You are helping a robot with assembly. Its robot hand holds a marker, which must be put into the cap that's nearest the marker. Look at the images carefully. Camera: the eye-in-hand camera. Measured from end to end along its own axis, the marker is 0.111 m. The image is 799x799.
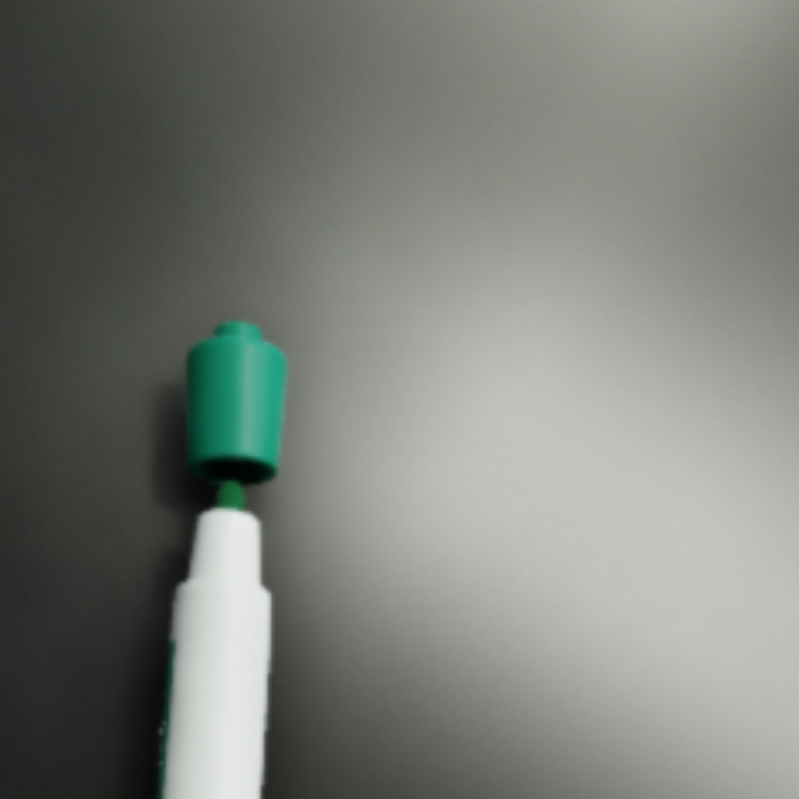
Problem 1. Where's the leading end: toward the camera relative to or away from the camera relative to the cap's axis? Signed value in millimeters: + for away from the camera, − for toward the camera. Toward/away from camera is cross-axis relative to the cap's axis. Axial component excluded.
0
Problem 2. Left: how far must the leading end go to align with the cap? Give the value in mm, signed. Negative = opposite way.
0
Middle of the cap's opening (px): [233, 471]
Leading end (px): [231, 483]
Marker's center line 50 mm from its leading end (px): [212, 750]
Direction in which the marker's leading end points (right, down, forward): [0.04, -0.97, 0.23]
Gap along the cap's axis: 2 mm
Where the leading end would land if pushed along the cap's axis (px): [231, 471]
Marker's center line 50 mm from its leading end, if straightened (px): [216, 751]
